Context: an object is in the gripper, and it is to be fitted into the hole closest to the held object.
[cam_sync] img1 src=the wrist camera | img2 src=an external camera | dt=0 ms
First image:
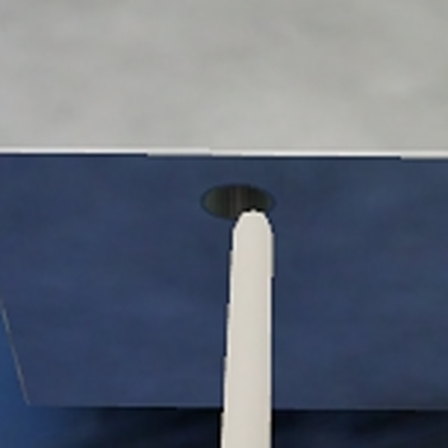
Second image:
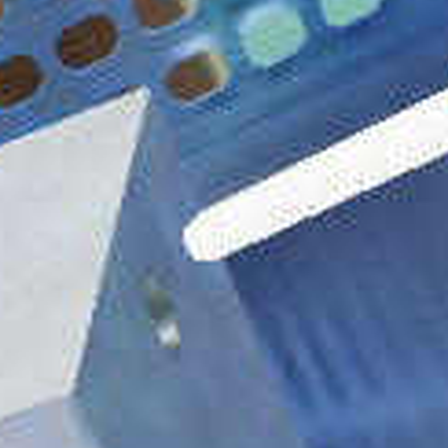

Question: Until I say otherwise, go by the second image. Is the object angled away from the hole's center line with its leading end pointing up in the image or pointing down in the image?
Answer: down

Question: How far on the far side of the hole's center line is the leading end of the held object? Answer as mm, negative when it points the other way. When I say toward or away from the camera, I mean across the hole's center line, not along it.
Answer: -0.2

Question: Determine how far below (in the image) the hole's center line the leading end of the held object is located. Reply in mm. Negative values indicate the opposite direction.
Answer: -5.6

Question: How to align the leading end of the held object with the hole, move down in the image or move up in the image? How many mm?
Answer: down, 5.6 mm

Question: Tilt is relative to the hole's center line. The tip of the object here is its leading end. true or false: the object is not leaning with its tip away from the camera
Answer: false

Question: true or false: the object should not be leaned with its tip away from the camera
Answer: true
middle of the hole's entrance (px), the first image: (237, 202)
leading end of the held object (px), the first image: (253, 219)
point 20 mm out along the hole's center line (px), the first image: (233, 361)
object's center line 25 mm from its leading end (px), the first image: (246, 421)
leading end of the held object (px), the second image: (191, 244)
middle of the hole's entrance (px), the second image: (162, 315)
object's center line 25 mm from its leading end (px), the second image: (434, 127)
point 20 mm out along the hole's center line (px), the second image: (357, 248)
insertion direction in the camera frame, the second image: [-0.90, 0.28, 0.34]
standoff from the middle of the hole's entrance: 5.1 mm
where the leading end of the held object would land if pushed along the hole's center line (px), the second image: (143, 262)
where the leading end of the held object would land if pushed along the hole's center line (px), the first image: (254, 181)

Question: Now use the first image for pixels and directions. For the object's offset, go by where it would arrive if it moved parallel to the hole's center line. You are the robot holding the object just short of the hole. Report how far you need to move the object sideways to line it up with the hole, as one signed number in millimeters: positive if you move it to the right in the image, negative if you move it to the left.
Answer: -1.9 mm

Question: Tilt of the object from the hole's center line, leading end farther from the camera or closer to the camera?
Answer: farther

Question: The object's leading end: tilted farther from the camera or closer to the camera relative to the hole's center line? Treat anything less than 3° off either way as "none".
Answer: farther
